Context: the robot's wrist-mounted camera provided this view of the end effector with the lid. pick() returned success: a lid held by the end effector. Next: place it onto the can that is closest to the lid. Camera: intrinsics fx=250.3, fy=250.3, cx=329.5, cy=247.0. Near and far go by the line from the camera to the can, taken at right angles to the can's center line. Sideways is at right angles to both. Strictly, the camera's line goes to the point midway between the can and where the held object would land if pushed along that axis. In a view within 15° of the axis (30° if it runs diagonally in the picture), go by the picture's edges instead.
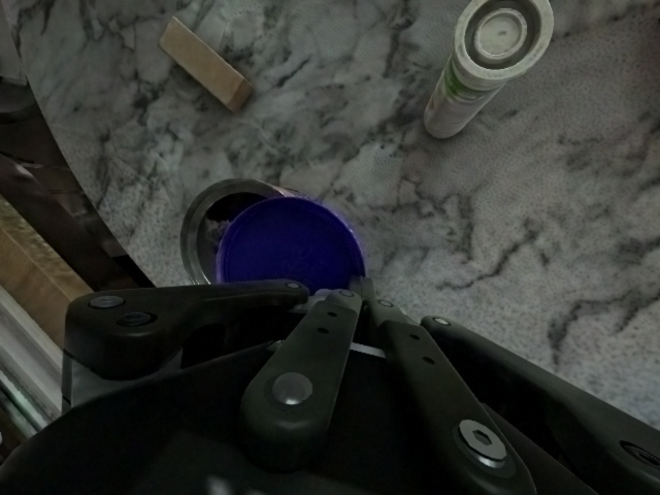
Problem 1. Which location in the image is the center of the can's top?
(241, 250)

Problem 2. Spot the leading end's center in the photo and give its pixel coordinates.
(291, 273)

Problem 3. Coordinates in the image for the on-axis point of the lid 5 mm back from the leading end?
(288, 275)

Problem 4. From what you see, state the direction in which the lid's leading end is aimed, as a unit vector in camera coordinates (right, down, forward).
[0.20, -0.11, 0.97]

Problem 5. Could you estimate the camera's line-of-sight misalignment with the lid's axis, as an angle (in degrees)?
24

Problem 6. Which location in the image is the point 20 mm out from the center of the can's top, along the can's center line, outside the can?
(221, 255)

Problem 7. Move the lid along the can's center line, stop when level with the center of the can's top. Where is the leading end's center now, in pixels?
(292, 272)

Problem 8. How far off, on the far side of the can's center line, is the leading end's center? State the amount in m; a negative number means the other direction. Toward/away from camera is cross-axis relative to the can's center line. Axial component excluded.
-0.024

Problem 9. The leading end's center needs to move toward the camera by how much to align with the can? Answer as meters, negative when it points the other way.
-0.024

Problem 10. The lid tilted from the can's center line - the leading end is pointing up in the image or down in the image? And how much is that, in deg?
2° down

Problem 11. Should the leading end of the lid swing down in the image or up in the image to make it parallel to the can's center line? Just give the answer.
up
